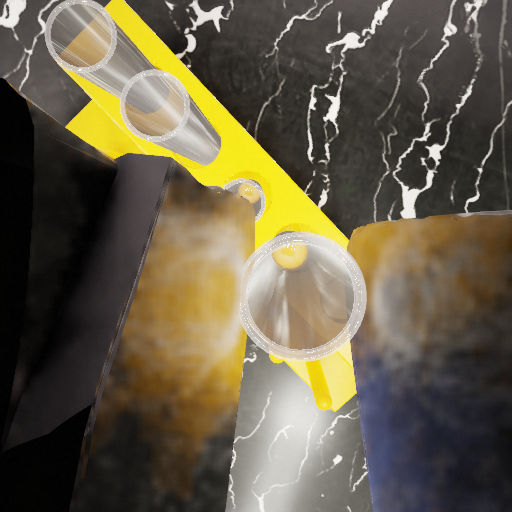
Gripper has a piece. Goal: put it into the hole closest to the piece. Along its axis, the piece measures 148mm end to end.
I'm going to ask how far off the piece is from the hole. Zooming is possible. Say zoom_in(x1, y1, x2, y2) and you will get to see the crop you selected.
zoom_in(210, 170, 350, 310)
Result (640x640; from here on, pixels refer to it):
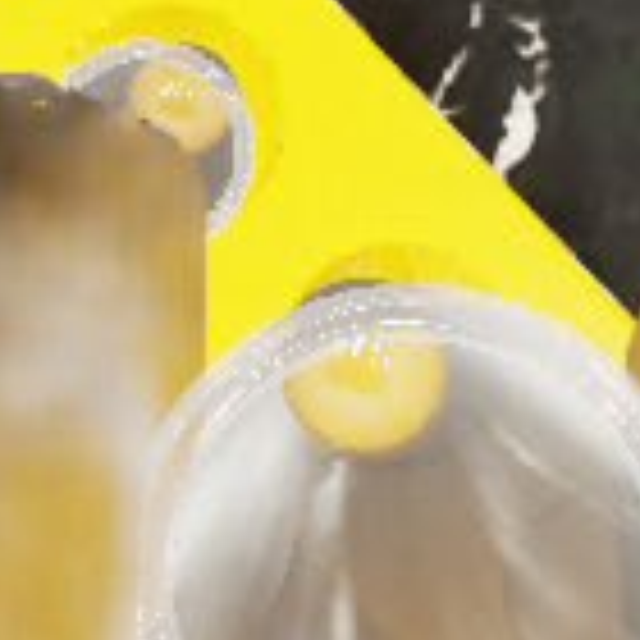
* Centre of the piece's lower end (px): [362, 367]
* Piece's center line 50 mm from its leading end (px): [369, 397]
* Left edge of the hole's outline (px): [281, 356]
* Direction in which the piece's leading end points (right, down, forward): [0.05, -0.05, 1.00]

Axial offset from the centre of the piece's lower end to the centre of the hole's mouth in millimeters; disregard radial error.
Unclear from nearly end-on: about 17 to 43 mm. A look from the side would help.
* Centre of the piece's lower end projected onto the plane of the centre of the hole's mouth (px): [344, 324]

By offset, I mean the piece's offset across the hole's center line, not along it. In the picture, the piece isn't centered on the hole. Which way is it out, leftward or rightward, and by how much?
Leftward, 5.0 mm

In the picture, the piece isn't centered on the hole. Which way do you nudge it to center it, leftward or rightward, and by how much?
Rightward, 5.0 mm

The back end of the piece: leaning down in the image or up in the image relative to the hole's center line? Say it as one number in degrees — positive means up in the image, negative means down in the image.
5

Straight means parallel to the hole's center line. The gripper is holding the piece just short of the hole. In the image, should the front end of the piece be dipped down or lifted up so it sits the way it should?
up

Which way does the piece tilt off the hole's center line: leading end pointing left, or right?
Right

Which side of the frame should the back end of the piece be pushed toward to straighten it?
Right

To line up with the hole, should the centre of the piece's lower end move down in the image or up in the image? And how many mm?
Down, 3.2 mm
